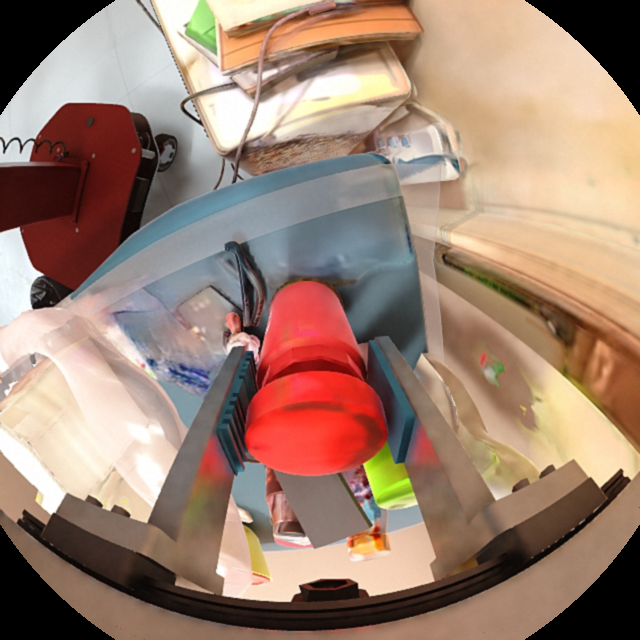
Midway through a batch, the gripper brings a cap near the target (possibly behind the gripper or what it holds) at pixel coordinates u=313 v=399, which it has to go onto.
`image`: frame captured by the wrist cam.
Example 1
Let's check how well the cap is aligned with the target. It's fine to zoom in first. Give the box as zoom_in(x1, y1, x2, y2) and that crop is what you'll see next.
zoom_in(230, 280, 470, 520)
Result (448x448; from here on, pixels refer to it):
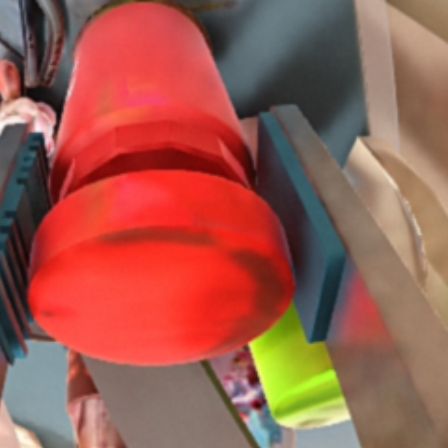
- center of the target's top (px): [156, 223]
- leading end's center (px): [159, 259]
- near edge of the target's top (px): [149, 141]
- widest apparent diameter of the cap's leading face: 251 px
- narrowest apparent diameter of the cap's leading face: 154 px
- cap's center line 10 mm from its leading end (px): [162, 303]
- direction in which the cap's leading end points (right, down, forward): [-0.06, -0.51, 0.86]
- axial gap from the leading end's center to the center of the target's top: 12.0 mm
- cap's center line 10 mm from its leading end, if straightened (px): [163, 299]
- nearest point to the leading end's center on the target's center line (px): [160, 264]
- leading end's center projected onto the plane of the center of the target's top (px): [155, 217]
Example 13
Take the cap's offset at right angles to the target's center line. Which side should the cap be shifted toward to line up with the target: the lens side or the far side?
the far side
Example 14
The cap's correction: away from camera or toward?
Away from the camera.
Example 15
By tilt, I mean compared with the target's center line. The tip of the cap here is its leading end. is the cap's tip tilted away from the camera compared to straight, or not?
no
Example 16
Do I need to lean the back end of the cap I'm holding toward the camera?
Yes.
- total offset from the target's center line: 1.7 mm
